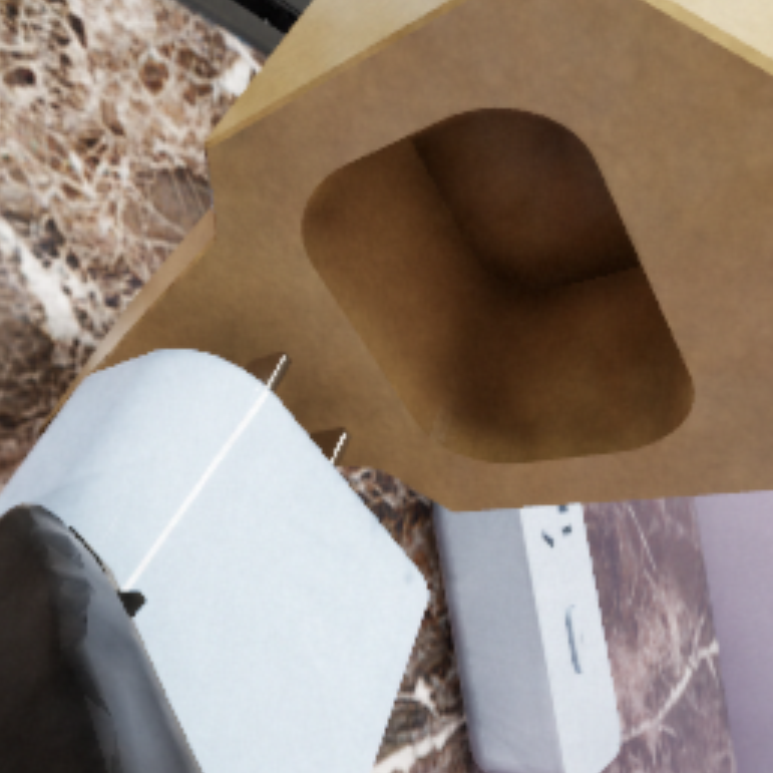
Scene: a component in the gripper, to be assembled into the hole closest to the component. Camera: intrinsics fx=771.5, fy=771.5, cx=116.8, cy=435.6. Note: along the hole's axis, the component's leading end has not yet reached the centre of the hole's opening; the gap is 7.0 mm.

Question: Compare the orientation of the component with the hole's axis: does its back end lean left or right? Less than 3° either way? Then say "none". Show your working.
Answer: Leading end at [300, 397]
30 mm back along its center line: [192, 607]
If it were straight, that would be at [200, 607]
The difference has a component of 8.1 px left
At about 10.23 px/mm, that's 8.1 / 10.23 = 0.8 mm
Its back end leans asin(0.8 / 30) = 2° that way, so its leading end points right
Answer: none
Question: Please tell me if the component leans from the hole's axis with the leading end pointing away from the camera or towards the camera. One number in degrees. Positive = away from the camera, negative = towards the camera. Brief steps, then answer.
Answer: Leading end at [300, 397]
30 mm back along its center line: [192, 607]
If it were straight, that would be at [200, 607]
The difference has a component of 3.9 px away from the camera
At about 4.31 px/mm, that's 3.9 / 4.31 = 0.9 mm
Its back end leans asin(0.9 / 30) = 2° that way, so its leading end points towards the camera
Answer: -2
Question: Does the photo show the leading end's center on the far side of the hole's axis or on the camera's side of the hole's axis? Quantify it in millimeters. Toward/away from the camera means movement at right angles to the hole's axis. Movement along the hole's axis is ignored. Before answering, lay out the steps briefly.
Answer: Leading end at [300, 397], hole at [488, 317]
Gap along the axis ≈ 7.0 mm
Pushed straight in, it lands at [319, 357]
Its miss has a component of 90.4 px away from the camera
Scale that way ≈ 6.62 px/mm
Offset = 90.4 / 6.62 = 13.7 mm
Answer: Far side, 13.7 mm
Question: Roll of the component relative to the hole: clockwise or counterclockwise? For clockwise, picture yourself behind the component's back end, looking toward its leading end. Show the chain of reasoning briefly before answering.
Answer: Across its leading end, its midline runs from [266, 354] to [332, 437]
Matched to the hole, that would run from [268, 353] to [330, 437]
So it's rolled about 3° counterclockwise
Answer: Counterclockwise
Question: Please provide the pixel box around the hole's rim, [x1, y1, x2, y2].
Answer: [302, 108, 693, 462]
